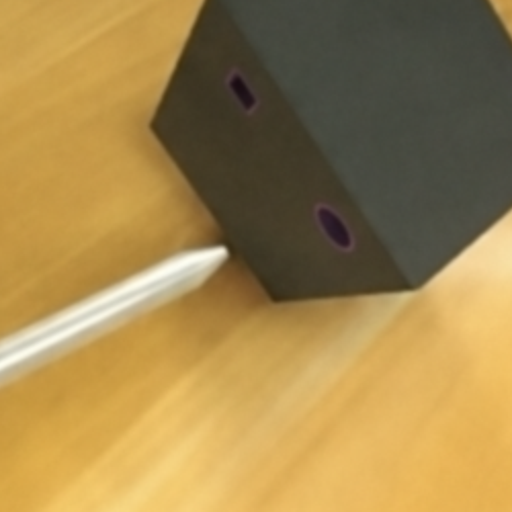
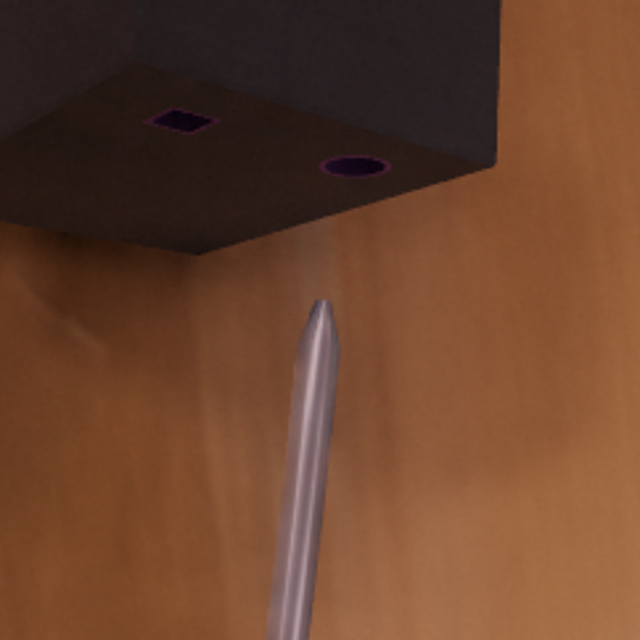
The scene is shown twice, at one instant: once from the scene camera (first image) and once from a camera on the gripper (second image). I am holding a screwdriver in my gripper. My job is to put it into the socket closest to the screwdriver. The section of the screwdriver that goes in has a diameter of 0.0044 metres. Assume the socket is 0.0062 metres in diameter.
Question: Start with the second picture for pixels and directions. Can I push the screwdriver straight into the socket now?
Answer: Not yet. Tilt the screwdriver's tail end 6 degrees to the right and 7 degrees away from the viewer, pivoting on its leading end. Move the screwdriver 3.1 mm to the right and 5.3 mm away from the viewer. Then guide it straight in.
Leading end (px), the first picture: (225, 251)
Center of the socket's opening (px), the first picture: (333, 227)
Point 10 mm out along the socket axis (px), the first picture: (274, 272)
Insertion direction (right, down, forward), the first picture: [0.73, -0.57, 0.37]
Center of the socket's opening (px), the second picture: (354, 167)
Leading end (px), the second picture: (323, 301)
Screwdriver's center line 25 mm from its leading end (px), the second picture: (296, 551)
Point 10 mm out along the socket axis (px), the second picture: (354, 269)
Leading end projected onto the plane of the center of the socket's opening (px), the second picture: (323, 150)
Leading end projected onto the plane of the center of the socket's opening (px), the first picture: (314, 188)
